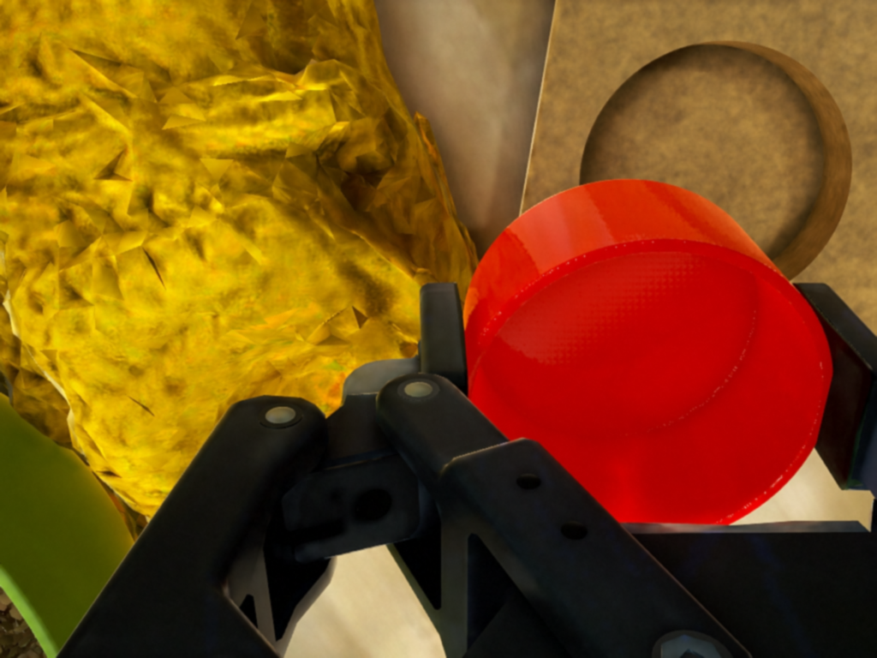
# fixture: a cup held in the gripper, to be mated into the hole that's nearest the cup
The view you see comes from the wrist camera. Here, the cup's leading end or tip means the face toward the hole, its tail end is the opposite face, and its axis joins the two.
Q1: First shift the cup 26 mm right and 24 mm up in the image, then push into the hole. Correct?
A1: Not yet. Tilt the cup's tail end 4° left and 13° up in the image, pivoting on its leading end. Then make that move, and push it straight in.
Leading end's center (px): [612, 318]
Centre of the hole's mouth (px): [713, 180]
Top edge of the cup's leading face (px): [627, 176]
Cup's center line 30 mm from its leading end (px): [640, 400]
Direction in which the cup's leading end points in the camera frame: [0.01, -0.48, 0.88]

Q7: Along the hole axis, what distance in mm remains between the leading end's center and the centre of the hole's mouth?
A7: Can't tell exactly when looking along the axis: probably 32 to 54 mm. A side view would help.
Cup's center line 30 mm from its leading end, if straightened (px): [629, 364]
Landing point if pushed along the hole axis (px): [596, 277]
